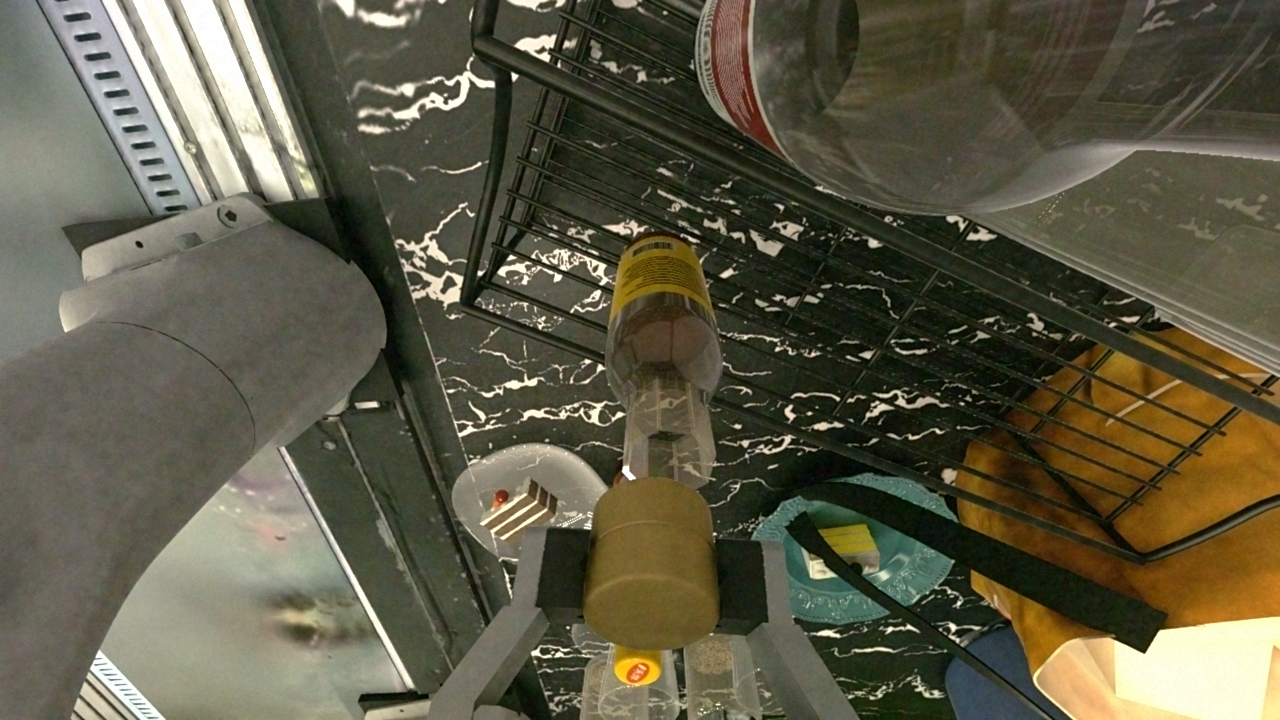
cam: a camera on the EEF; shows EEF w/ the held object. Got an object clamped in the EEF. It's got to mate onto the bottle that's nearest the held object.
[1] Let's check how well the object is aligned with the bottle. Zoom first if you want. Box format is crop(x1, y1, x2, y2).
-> crop(540, 340, 850, 650)
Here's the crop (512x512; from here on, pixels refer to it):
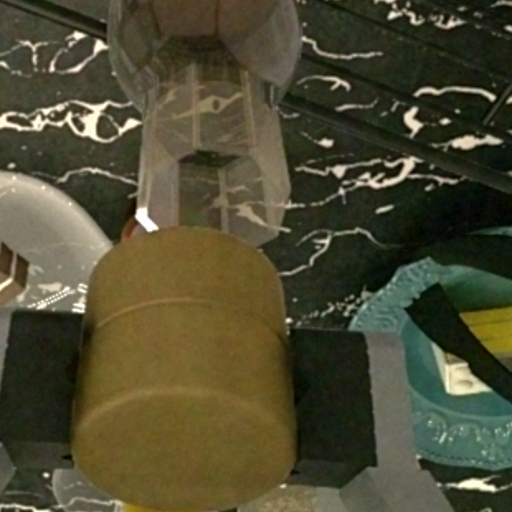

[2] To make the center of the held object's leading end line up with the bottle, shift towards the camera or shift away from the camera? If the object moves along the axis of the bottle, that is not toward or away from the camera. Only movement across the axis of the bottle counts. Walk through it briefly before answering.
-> Leading end at (184, 292), bottle at (212, 204)
Gap along the axis ≈ 8.3 mm
Pushed straight on, it lands at (184, 253)
Its miss has a component of 49.3 px away from the camera
Scale that way ≈ 4.92 px/mm
Offset = 49.3 / 4.92 = 10.0 mm
=> Towards

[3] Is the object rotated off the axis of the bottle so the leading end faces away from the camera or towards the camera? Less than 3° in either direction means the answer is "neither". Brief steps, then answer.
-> If it were straight, the object would be seen about 45° from end-on
It's seen about 50° from end-on
Its tail end leans 50 - 45 = 5° away from the camera, so its leading end points towards the camera
=> Towards

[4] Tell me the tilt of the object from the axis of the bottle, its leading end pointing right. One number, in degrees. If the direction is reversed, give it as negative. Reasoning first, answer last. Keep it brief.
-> Leading end at (184, 292)
20 mm back along its center line: (183, 414)
If it were straight, that would be at (185, 404)
The difference has a component of 1.6 px left
At about 7.59 px/mm, that's 1.6 / 7.59 = 0.2 mm
Its tail end leans asin(0.2 / 20) = 1° that way, so its leading end points right
=> 1

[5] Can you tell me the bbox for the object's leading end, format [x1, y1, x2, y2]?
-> [87, 223, 282, 353]

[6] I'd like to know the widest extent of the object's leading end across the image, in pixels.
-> 195 px

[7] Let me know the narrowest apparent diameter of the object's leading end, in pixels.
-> 129 px

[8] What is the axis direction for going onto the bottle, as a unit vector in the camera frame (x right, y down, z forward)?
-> [0.02, -0.48, 0.88]
